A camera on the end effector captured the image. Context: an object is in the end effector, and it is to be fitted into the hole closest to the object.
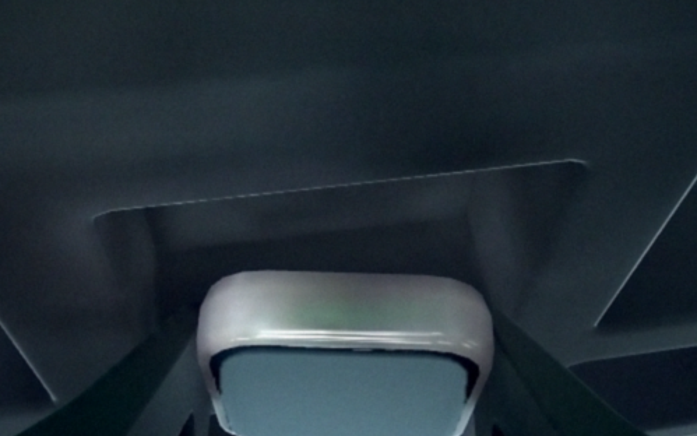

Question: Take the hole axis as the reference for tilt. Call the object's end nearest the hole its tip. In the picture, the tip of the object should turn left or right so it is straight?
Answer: left
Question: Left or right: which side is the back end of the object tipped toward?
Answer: Left
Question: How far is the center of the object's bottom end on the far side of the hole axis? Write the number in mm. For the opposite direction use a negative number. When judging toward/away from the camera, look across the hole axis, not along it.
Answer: -0.4
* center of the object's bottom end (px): [344, 326]
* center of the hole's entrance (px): [340, 295]
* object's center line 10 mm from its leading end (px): [342, 396]
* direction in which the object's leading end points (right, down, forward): [0.03, -0.83, 0.56]
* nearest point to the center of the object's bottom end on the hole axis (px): [345, 327]
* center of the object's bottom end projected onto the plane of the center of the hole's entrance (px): [338, 294]
